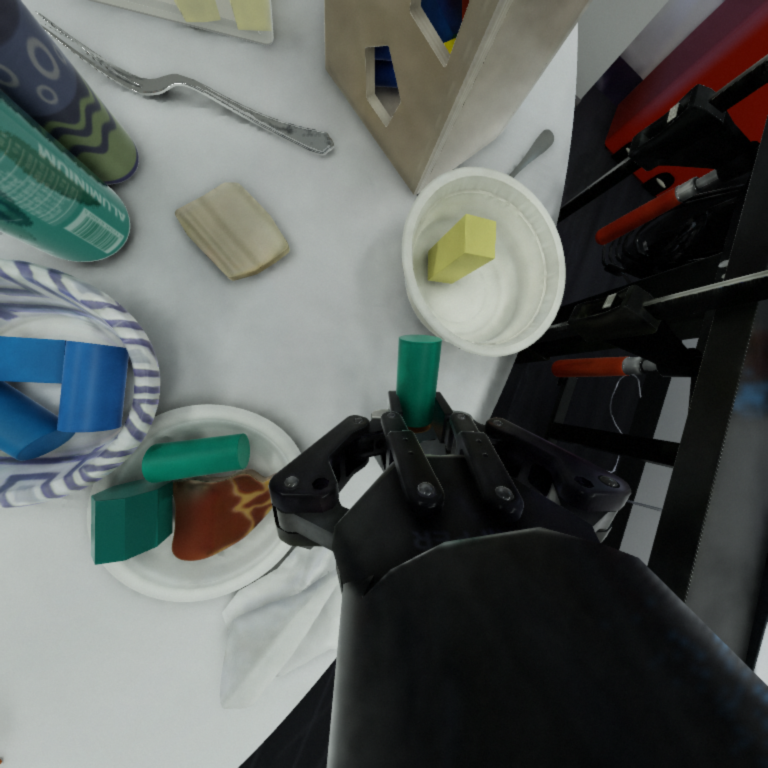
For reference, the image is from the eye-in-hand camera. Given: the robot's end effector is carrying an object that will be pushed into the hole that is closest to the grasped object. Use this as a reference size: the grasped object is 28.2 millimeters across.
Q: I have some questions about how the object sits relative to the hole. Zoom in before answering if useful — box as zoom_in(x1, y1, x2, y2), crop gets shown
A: zoom_in(360, 330, 500, 470)
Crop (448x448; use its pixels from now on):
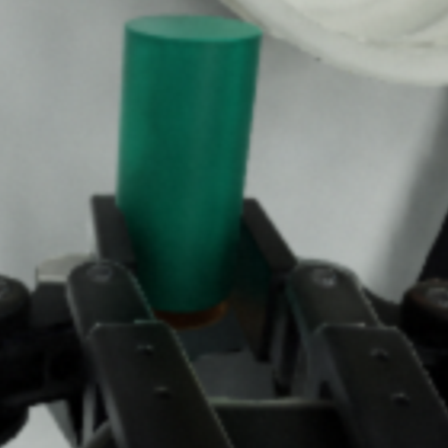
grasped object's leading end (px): (171, 280)
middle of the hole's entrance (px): (161, 299)
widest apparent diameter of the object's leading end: 122 px
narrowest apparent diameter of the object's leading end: 60 px
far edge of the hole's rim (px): (163, 274)
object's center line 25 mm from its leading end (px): (179, 181)
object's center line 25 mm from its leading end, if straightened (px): (177, 178)
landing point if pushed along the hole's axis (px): (170, 300)
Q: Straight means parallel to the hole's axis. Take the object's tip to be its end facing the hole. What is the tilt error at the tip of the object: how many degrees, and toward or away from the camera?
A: 6° away from the camera
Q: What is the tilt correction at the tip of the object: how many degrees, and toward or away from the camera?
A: 6° toward the camera
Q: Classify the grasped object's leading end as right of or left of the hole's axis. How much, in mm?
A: 2.0 mm right
